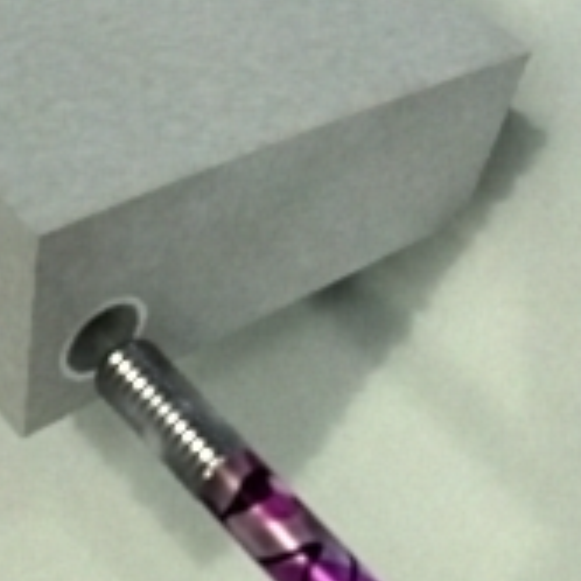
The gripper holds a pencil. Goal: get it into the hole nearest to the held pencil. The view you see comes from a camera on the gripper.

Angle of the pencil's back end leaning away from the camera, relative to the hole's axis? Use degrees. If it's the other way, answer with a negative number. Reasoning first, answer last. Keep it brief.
If it were straight, the pencil would be seen about 61° from end-on
It's seen about 61° from end-on
Its back end leans 61 - 61 = 0°
Answer: 0
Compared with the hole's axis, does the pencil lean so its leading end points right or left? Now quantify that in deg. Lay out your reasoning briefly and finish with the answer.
Leading end at (120, 362)
20 mm back along its center line: (235, 485)
If it were straight, that would be at (235, 485)
The difference has a component of 0.8 px left
At about 9.59 px/mm, that's 0.8 / 9.59 = 0.1 mm
Its back end leans asin(0.1 / 20) = 0° that way
Answer: 0 deg
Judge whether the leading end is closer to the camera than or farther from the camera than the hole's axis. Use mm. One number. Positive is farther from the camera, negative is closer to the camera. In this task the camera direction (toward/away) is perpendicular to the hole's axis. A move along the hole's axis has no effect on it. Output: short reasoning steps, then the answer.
Leading end at (120, 362), hole at (103, 338)
Gap along the axis ≈ 1.5 mm
Pushed straight in, it lands at (112, 353)
Its miss has a component of 16.8 px farther from the camera
Scale that way ≈ 4.5 px/mm
Offset = 16.8 / 4.5 = 3.7 mm
Answer: 3.7
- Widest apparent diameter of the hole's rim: 90 px
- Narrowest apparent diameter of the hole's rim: 45 px
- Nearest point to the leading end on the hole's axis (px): (111, 347)
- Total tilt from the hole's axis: 0 deg
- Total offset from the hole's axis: 3.7 mm
